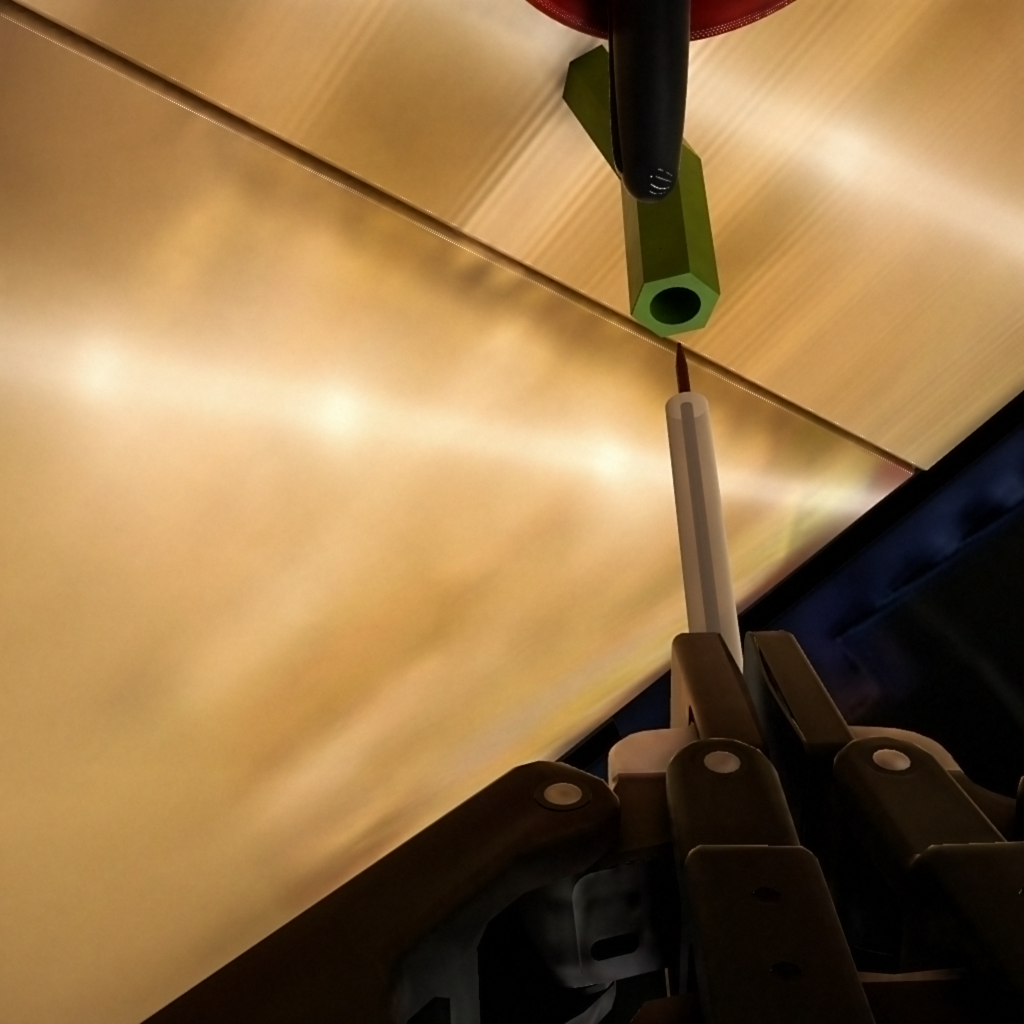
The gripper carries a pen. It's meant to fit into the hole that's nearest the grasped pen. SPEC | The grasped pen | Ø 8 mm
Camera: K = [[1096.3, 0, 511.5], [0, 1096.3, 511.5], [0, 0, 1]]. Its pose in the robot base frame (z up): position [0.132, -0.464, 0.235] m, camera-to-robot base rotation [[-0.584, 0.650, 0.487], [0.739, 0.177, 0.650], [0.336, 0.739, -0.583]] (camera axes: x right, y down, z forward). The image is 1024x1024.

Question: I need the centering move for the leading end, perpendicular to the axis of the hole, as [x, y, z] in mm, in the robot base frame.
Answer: [2.1, 2.6, 0.1]

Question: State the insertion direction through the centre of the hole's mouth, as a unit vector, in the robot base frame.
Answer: [-0.25, 0.25, -0.94]

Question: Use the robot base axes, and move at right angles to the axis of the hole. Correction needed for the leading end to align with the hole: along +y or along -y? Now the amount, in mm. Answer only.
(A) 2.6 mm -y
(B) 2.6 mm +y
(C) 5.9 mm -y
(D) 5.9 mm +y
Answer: B

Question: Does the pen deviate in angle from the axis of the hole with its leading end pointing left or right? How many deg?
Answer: Left, 0.4 degrees

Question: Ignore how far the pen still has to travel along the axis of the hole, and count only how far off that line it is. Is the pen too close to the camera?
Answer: Yes.

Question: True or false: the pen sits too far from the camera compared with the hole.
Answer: False
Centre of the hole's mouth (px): [675, 306]
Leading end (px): [678, 343]
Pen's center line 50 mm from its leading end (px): [704, 557]
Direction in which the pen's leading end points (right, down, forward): [0.00, -0.82, 0.58]

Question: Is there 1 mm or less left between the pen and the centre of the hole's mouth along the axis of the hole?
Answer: No
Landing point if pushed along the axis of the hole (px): [673, 294]
